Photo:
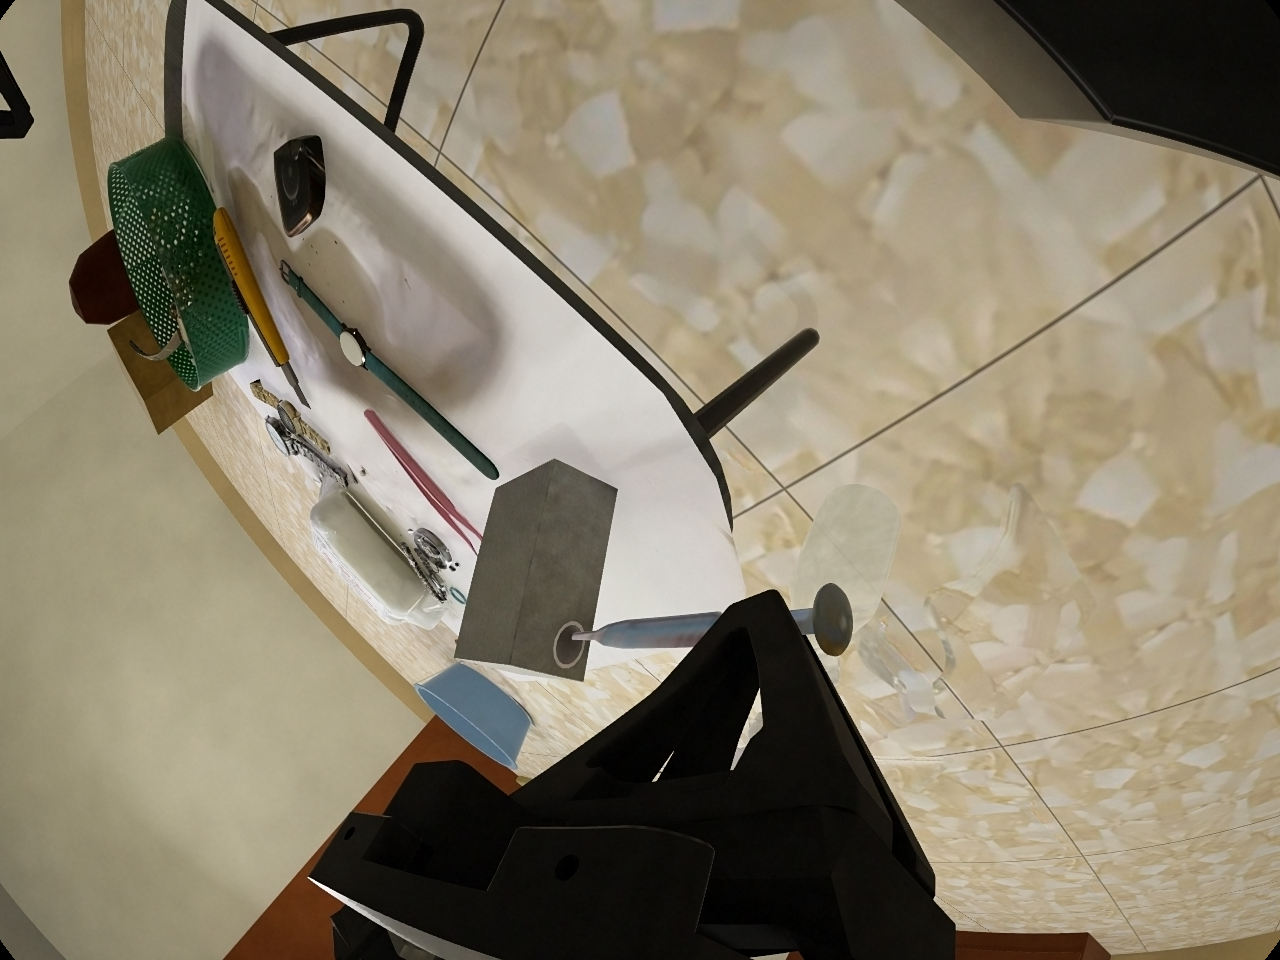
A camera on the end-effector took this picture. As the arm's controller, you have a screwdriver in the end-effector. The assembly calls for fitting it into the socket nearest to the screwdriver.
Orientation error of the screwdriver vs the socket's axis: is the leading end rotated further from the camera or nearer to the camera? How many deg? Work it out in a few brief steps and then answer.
If it were straight, the screwdriver would be seen about 33° from end-on
It's seen about 32° from end-on
Its back end leans 33 - 32 = 1° nearer to the camera, so its leading end points further from the camera
=> further, 1°
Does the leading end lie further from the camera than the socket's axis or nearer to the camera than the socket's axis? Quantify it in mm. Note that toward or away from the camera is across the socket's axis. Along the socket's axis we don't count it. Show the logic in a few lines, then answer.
Leading end at [573, 636], socket at [569, 644]
Gap along the axis ≈ 0.2 mm
Pushed straight in, it lands at [572, 636]
Its miss has a component of 3.4 px further from the camera
Scale that way ≈ 2.26 px/mm
Offset = 3.4 / 2.26 = 1.5 mm
=> further, 1.5 mm
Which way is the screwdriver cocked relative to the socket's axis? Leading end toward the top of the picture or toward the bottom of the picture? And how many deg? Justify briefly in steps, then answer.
Leading end at [573, 636]
50 mm back along its center line: [663, 633]
If it were straight, that would be at [665, 634]
The difference has a component of 0.5 px toward the top of the picture
At about 3.31 px/mm, that's 0.5 / 3.31 = 0.2 mm
Its back end leans asin(0.2 / 50) = 0° that way
=> 0°
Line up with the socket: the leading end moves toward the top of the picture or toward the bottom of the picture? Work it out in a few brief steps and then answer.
Leading end at [573, 636], socket at [569, 644]
Gap along the axis ≈ 0.2 mm
Pushed straight in, it lands at [572, 636]
Its miss has a component of 8.6 px toward the top of the picture
Scale that way ≈ 2.67 px/mm
Offset = 8.6 / 2.67 = 3.2 mm
=> down
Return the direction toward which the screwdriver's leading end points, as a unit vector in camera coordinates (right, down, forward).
[-0.63, 0.24, 0.74]
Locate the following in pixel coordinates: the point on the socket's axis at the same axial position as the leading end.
[569, 644]
